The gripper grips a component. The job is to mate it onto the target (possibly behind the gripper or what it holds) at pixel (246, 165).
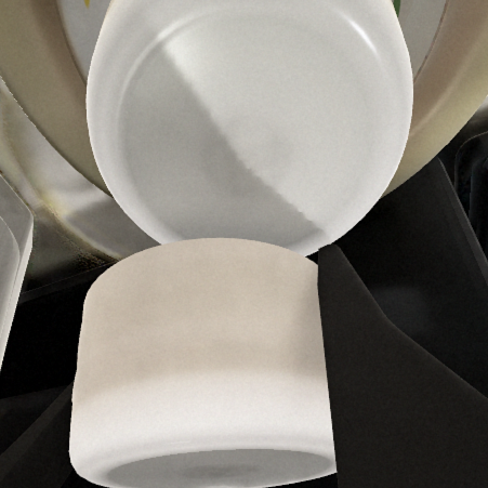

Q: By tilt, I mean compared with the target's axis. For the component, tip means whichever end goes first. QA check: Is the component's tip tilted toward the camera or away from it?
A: The tip is tilted 5.7° toward the camera.
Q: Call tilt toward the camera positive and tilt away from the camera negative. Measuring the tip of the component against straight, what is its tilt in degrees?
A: +5.7°
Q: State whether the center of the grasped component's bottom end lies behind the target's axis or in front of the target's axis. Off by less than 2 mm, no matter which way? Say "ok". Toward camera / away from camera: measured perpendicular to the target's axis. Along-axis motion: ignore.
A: Behind
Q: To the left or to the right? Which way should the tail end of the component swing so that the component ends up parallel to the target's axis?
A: Left
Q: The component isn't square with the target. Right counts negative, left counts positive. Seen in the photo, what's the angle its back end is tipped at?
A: -4.9°
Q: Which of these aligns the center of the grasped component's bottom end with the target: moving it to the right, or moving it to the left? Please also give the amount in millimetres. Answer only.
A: 5.2 mm right
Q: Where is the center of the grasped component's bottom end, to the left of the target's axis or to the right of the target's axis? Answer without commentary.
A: Left
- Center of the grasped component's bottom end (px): (213, 323)
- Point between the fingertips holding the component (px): (222, 313)
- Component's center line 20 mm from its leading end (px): (217, 412)
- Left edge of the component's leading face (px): (88, 328)
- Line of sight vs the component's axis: 59.6°
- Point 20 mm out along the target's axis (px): (246, 251)
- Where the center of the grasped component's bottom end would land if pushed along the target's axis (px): (215, 291)
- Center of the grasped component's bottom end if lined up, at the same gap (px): (246, 201)
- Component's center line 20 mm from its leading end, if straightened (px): (208, 408)
